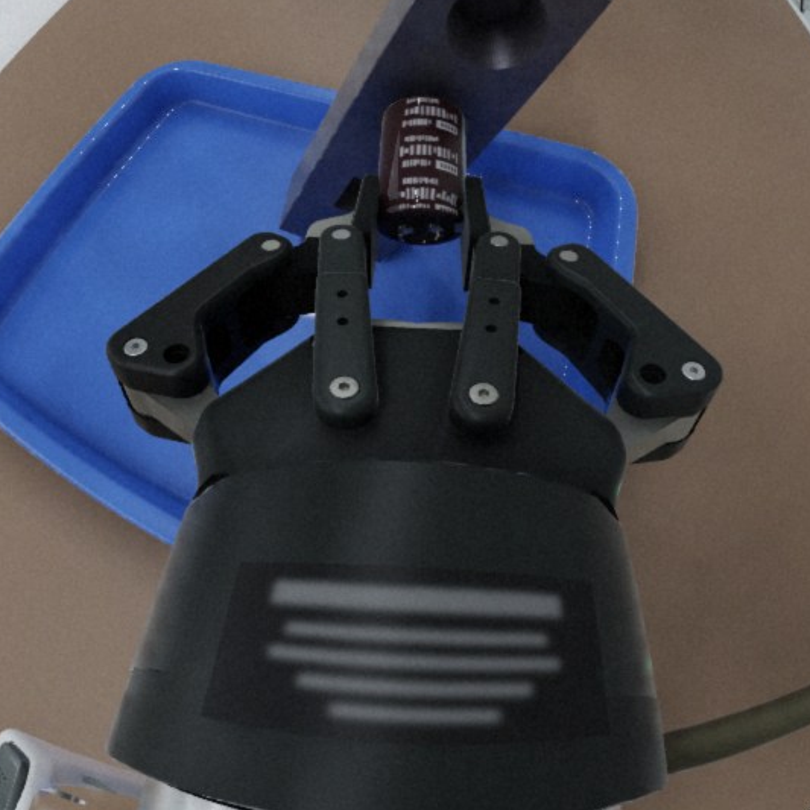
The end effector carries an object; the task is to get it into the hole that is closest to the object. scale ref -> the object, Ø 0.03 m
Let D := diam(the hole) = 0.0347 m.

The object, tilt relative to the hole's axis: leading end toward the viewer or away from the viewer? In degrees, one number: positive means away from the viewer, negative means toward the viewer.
-12

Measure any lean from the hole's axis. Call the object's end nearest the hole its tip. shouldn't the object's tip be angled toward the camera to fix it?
no

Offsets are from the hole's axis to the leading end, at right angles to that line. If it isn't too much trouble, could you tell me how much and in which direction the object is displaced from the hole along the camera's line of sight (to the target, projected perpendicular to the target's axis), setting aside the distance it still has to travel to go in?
11 mm toward the camera

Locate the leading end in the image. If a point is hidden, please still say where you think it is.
[423, 118]

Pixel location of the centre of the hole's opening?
[423, 127]

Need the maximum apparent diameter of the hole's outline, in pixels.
89

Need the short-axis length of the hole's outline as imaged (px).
64

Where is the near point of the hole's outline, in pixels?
[424, 93]

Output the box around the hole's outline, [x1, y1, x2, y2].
[378, 93, 468, 158]

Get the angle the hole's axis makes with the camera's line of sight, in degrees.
44

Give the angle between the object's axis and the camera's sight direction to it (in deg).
55

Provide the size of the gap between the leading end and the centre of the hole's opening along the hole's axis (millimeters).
6

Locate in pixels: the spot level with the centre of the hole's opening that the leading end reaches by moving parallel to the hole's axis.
[424, 106]
